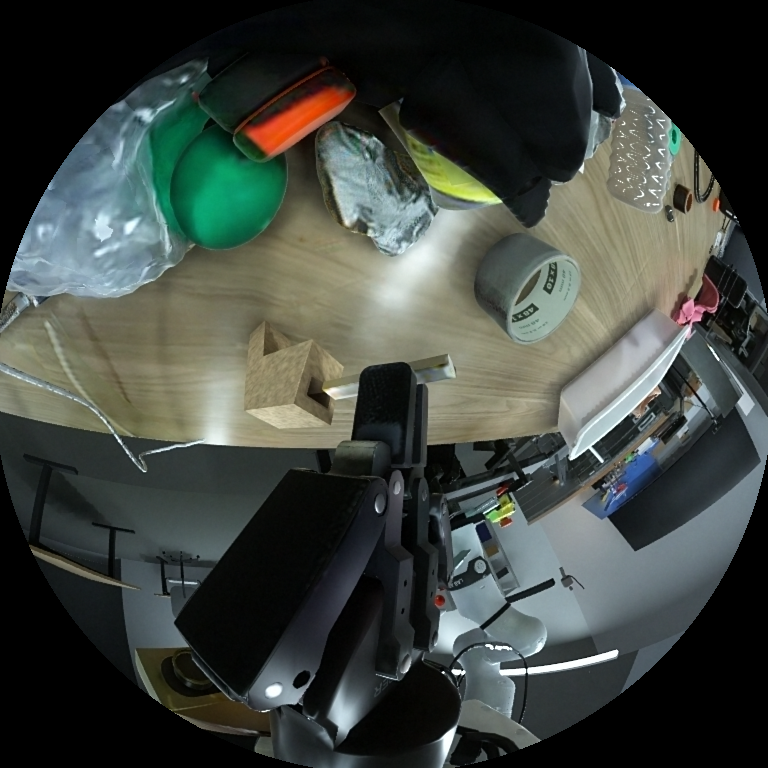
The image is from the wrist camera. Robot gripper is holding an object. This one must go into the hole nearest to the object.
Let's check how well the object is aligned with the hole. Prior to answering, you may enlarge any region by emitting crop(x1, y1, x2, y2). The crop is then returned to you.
crop(250, 350, 350, 450)
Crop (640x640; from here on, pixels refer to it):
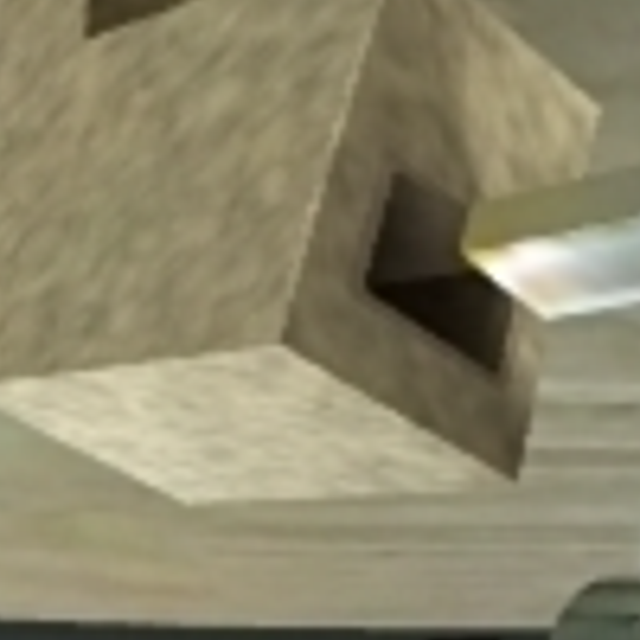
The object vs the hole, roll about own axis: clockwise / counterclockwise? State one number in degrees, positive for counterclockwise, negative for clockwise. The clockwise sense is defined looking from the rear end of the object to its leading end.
-6
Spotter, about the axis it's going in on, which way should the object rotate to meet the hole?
Counterclockwise
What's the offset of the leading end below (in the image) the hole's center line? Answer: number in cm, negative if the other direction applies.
-0.01
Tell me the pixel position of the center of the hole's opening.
(447, 274)
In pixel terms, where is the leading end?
(504, 264)
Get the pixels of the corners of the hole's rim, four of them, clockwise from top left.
(395, 167), (524, 261), (498, 377), (362, 289)
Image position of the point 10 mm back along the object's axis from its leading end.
(617, 239)
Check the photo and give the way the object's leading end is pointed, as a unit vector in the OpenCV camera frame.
[-0.88, 0.18, 0.43]
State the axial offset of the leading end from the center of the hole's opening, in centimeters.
0.57 cm
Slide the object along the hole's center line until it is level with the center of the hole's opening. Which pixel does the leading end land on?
(446, 273)
